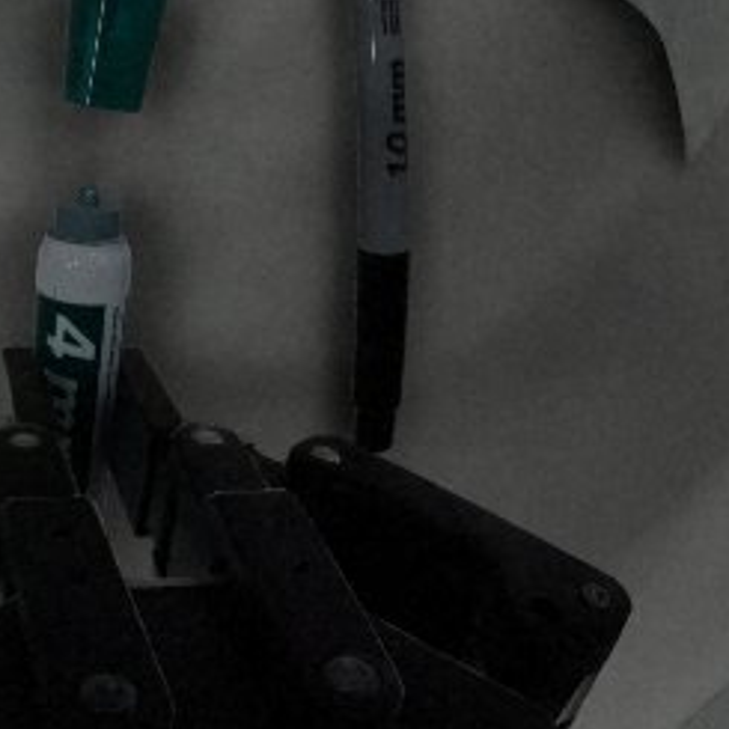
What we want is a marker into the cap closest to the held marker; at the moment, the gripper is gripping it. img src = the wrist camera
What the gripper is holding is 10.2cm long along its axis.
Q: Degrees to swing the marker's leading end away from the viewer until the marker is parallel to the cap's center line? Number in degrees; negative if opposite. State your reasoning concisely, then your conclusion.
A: Leading end at (89, 184)
50 mm back along its center line: (70, 430)
If it were straight, that would be at (46, 431)
The difference has a component of 4.1 px away from the viewer
At about 2.19 px/mm, that's 4.1 / 2.19 = 1.9 mm
Its rear end leans asin(1.9 / 50) = 2° that way, so its leading end points toward the viewer
Final answer: 2
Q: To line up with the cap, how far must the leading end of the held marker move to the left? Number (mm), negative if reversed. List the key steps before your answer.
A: Leading end at (89, 184), cap at (101, 105)
Gap along the axis ≈ 14.0 mm
Pushed straight in, it lands at (102, 108)
Its miss has a component of 0.8 px to the right
Scale that way ≈ 5.54 px/mm
Offset = 0.8 / 5.54 = 0.1 mm
Final answer: 0.1
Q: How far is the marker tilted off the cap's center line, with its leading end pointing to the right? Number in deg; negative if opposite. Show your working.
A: Leading end at (89, 184)
50 mm back along its center line: (70, 430)
If it were straight, that would be at (46, 431)
The difference has a component of 23.7 px to the right
At about 4.98 px/mm, that's 23.7 / 4.98 = 4.8 mm
Its rear end leans asin(4.8 / 50) = 6° that way, so its leading end points to the left
Final answer: -6
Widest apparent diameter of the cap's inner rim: 72 px
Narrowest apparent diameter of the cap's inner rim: 5 px
